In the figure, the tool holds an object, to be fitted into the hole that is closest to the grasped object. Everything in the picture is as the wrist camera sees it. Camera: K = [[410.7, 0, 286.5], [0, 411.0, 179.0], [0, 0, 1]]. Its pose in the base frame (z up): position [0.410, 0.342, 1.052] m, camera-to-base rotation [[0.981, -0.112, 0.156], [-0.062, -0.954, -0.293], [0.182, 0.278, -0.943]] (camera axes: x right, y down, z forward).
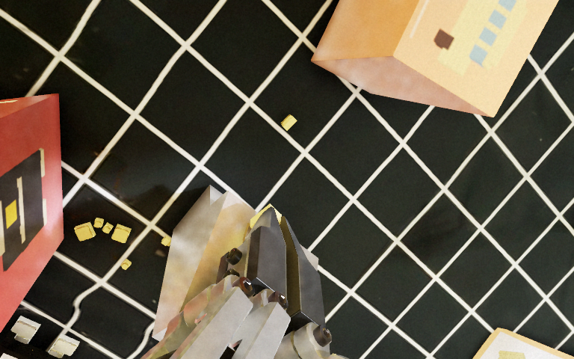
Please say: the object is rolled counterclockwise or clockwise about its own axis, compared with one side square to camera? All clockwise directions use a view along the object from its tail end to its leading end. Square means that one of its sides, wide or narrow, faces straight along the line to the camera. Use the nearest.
Counterclockwise
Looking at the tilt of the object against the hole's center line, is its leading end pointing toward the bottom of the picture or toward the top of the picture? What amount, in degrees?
3° down
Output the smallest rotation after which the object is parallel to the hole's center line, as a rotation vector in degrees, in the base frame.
[10, -15, 5]
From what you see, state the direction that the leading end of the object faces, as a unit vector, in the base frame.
[-0.77, -0.61, -0.20]
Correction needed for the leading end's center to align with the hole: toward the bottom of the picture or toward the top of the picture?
Down
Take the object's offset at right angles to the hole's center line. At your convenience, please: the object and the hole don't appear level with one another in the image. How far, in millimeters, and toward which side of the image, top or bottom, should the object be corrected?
Toward the bottom, 3.4 mm
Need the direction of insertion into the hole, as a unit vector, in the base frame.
[-0.63, -0.61, -0.48]
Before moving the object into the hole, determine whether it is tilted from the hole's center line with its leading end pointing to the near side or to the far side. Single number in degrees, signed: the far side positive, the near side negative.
-18
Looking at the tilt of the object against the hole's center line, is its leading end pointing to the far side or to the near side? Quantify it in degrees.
18° to the near side
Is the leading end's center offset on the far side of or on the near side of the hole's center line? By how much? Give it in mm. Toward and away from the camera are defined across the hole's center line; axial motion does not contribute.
0.6 mm to the near side
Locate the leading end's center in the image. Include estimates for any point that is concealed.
[256, 229]
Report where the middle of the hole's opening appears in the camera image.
[255, 239]
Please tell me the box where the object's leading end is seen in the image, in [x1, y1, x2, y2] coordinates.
[249, 219, 262, 240]
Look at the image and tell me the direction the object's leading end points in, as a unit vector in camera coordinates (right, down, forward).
[-0.75, 0.61, 0.24]
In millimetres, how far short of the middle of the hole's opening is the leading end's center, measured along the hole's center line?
4.4 mm
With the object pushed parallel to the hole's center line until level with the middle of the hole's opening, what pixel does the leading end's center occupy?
[250, 234]
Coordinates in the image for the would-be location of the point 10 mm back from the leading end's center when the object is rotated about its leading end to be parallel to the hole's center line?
[271, 218]
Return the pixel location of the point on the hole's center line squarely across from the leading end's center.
[261, 235]
